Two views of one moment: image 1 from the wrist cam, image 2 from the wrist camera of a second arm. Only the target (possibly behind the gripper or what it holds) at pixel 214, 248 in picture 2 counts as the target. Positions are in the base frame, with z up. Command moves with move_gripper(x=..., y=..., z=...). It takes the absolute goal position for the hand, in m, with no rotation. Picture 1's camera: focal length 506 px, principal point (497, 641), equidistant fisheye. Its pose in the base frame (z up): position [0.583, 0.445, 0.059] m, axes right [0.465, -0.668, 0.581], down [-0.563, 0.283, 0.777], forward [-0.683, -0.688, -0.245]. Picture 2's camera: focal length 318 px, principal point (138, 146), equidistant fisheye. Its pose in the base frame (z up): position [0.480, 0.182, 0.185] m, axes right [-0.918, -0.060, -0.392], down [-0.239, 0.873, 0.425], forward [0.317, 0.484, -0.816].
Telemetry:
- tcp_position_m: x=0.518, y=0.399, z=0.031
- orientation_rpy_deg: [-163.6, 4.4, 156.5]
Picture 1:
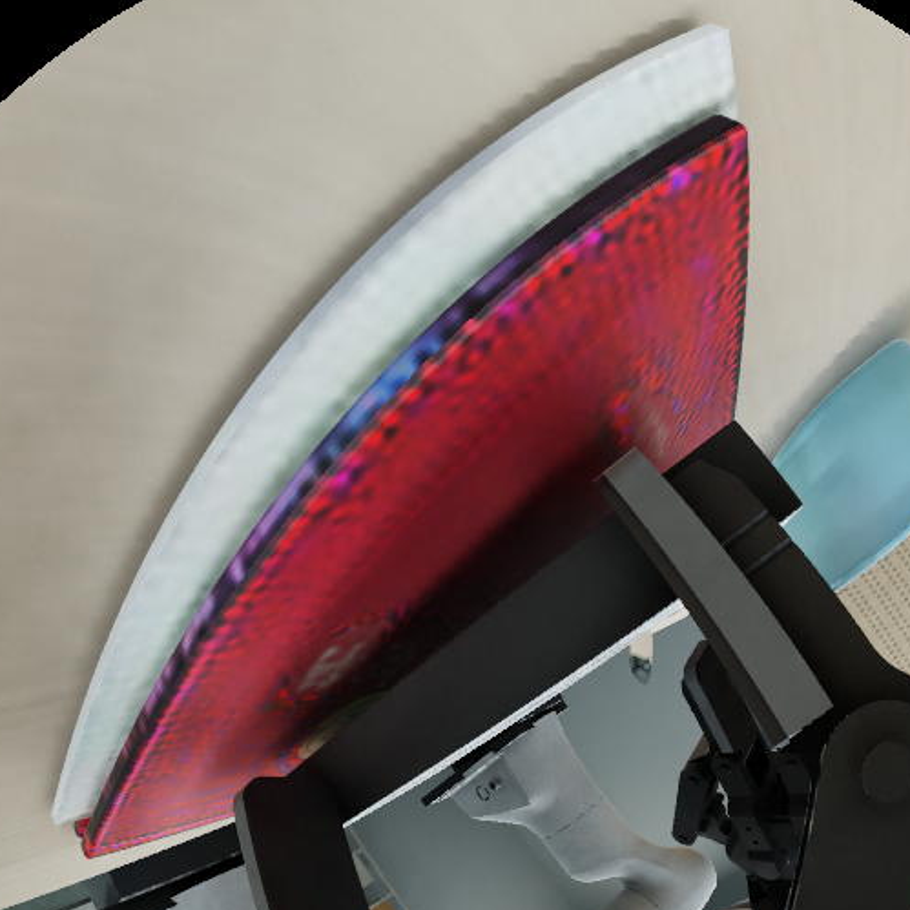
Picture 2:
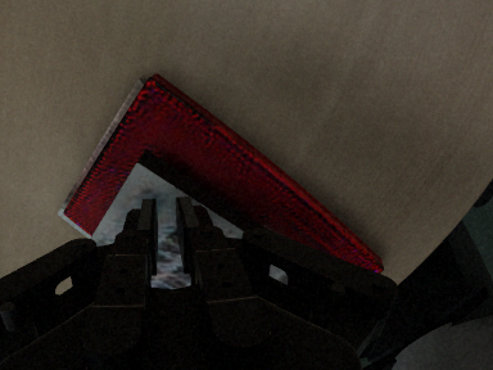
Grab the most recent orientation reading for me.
[-163.6, 4.4, 156.5]
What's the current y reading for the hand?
0.399 m
